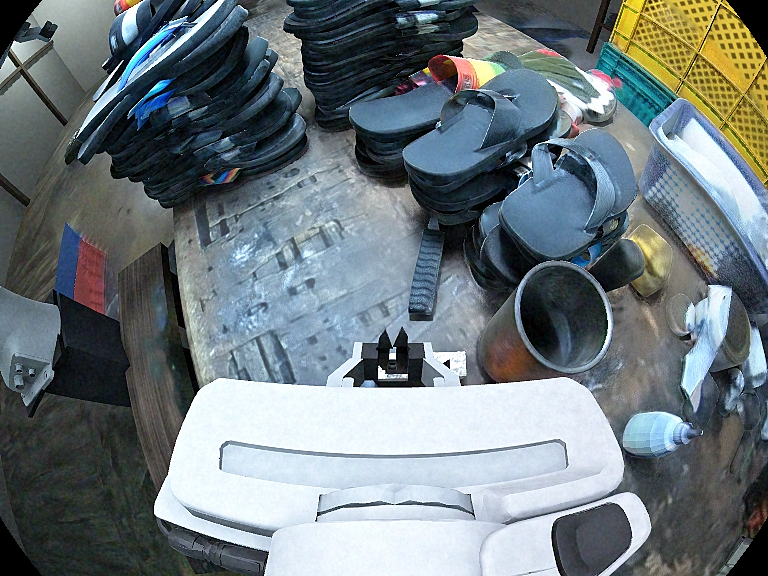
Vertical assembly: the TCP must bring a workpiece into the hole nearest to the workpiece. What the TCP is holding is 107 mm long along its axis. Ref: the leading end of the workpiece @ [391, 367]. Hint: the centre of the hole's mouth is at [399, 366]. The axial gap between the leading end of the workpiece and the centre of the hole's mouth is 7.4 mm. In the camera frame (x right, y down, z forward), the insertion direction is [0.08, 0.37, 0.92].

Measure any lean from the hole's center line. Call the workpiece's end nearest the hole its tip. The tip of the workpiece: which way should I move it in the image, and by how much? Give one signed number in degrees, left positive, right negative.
-3.4°
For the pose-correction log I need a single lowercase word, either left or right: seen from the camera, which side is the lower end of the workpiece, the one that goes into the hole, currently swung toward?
left
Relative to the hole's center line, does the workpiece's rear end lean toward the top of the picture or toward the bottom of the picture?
up
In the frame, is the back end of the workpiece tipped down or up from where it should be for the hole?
up
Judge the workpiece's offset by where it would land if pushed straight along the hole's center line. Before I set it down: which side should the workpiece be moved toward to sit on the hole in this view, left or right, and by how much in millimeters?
Right, 5.7 millimeters
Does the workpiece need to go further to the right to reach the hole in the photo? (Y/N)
Y
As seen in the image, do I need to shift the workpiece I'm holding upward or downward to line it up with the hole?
upward
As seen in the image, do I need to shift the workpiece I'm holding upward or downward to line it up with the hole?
upward
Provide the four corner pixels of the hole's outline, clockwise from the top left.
[385, 359], [412, 359], [412, 373], [385, 373]
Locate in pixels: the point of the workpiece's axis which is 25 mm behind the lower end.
[392, 361]
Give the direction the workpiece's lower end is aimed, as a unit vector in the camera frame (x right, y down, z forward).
[0.02, 0.43, 0.90]
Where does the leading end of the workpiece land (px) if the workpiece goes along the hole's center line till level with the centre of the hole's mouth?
[392, 369]
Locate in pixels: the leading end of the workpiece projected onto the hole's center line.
[398, 365]
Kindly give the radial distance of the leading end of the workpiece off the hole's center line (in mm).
6.0
